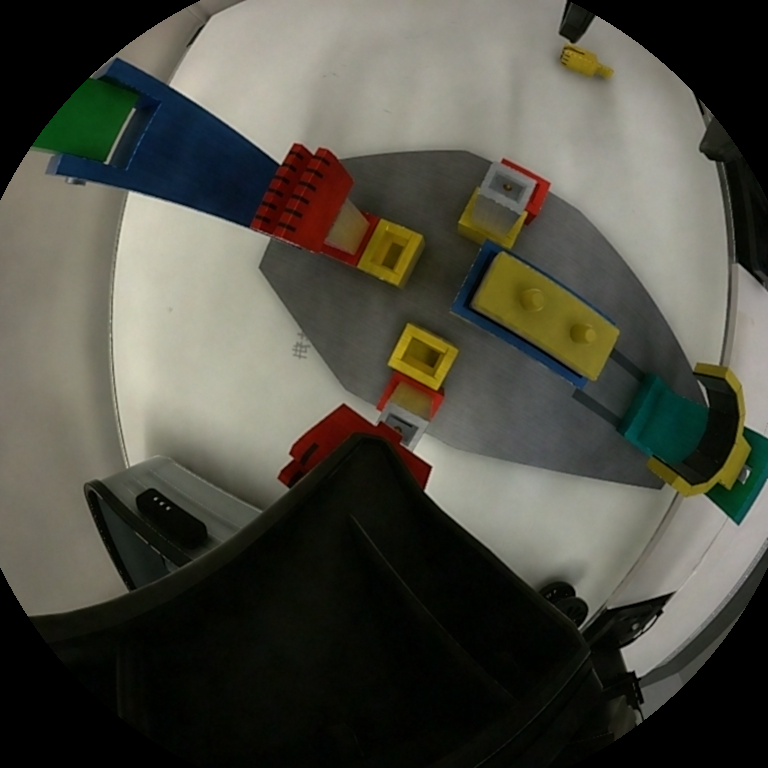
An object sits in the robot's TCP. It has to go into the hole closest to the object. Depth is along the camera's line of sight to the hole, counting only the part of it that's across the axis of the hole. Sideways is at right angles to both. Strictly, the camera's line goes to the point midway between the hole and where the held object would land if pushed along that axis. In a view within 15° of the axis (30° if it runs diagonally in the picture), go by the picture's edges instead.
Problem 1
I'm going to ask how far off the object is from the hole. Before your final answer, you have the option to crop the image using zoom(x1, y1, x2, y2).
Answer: zoom(350, 370, 450, 470)
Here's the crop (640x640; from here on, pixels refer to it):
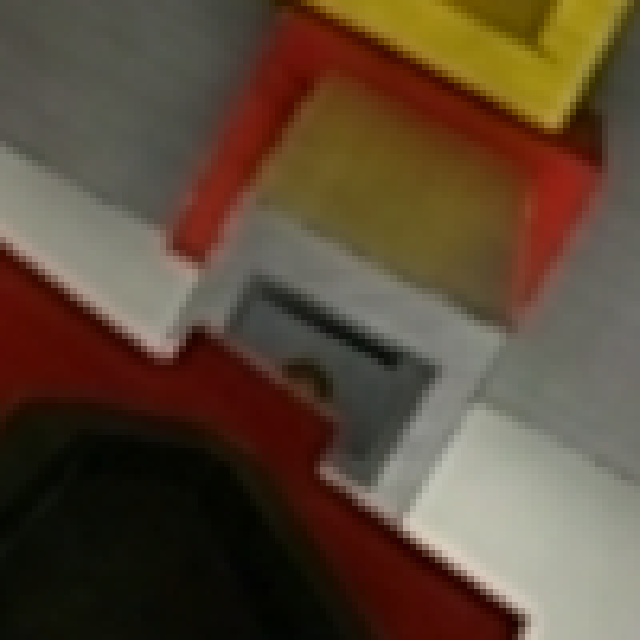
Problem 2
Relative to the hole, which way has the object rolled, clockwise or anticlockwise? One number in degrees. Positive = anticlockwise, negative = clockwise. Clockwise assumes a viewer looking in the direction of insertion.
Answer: -6.2
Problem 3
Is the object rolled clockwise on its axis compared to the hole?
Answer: yes
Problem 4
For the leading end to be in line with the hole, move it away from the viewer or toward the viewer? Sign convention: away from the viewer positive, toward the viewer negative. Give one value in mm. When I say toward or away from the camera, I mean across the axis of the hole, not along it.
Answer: +3
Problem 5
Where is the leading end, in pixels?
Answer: (257, 389)
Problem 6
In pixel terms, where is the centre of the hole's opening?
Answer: (313, 381)
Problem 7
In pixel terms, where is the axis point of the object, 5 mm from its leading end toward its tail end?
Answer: (235, 421)
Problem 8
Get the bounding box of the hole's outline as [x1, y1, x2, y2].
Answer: [196, 277, 432, 483]
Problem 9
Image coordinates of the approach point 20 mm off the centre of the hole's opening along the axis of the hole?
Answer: (266, 495)
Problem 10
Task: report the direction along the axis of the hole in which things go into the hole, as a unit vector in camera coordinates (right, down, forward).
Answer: [0.20, -0.22, 0.96]
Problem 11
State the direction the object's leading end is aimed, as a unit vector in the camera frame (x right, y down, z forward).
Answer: [0.31, -0.28, 0.91]
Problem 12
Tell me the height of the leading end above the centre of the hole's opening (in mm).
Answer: 11
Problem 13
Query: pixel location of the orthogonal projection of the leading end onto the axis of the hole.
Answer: (288, 441)
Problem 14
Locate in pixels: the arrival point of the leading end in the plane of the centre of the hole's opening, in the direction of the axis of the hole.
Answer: (284, 333)
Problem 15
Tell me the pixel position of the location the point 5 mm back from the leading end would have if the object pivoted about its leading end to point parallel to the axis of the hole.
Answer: (244, 417)
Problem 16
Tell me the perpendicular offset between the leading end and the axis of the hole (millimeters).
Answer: 4
